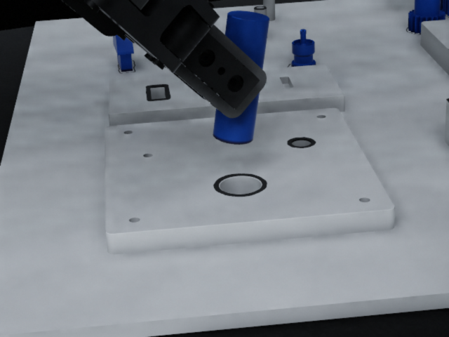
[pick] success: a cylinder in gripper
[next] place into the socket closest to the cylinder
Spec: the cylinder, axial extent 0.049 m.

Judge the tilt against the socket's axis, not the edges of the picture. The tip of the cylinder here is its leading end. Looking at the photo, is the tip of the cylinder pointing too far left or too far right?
It's pointing too far left.
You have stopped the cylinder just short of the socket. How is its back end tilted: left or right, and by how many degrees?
Right, 9°
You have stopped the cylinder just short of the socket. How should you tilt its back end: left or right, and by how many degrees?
Left, 9°
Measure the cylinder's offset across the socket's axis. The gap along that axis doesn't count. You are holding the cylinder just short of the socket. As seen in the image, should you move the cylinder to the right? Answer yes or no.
Yes
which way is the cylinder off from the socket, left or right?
left
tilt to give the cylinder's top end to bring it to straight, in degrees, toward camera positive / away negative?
+4°
